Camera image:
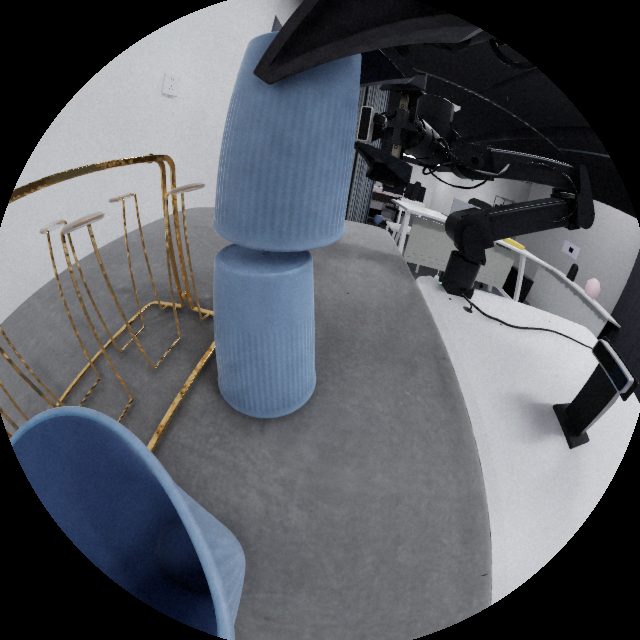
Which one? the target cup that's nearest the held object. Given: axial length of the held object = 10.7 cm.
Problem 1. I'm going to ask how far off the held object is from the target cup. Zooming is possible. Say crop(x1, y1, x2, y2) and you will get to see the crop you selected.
crop(160, 0, 510, 350)
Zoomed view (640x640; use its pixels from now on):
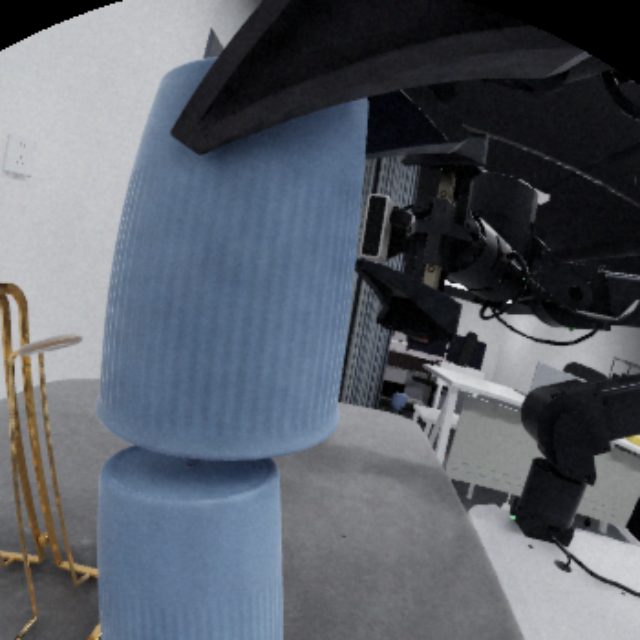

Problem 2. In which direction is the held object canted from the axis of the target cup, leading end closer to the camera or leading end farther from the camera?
Farther

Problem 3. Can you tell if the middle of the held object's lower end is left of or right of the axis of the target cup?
Right

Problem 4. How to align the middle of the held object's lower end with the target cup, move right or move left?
Left

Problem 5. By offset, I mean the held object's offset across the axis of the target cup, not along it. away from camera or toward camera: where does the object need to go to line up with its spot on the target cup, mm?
toward camera, 23 mm

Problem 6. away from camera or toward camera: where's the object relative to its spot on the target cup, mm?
away from camera, 23 mm

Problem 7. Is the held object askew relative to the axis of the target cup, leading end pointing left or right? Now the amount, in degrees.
1° left

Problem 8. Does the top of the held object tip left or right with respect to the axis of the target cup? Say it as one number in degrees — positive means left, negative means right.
-1

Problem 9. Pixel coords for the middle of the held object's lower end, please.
(218, 398)

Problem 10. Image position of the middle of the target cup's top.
(189, 462)

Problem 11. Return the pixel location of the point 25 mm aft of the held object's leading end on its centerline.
(225, 330)

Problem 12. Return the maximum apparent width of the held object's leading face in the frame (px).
242

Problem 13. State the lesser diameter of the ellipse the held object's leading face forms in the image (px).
103

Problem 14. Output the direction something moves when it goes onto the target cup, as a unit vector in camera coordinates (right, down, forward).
[-0.12, 0.79, 0.60]

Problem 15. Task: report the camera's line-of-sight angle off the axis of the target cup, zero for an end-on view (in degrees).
69

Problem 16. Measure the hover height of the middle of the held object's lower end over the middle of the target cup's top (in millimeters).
16

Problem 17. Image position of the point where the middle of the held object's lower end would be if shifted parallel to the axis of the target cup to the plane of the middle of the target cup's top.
(215, 440)

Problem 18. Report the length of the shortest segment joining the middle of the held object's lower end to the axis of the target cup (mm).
25
